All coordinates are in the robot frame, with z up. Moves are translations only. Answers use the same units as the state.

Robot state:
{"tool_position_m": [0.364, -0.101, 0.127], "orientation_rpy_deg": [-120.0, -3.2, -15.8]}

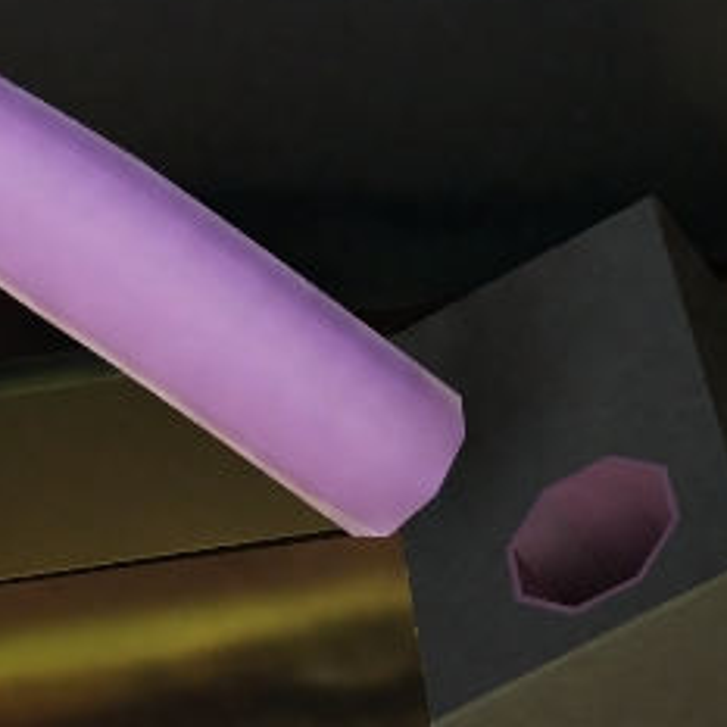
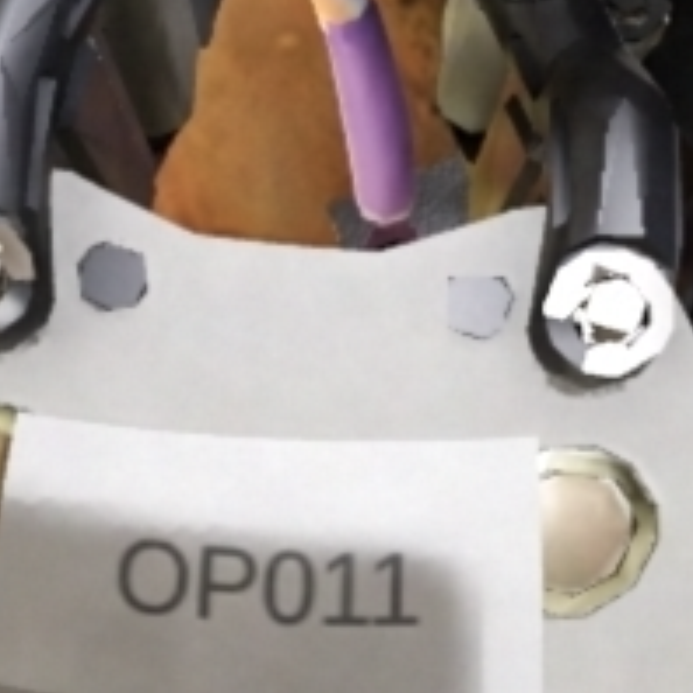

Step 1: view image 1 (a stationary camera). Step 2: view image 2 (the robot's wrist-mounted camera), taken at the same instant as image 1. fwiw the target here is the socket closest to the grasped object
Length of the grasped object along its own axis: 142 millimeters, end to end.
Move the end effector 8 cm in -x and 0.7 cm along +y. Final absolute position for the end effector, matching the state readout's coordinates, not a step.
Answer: [0.284, -0.094, 0.127]
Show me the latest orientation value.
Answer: [-120.0, -3.2, -15.8]
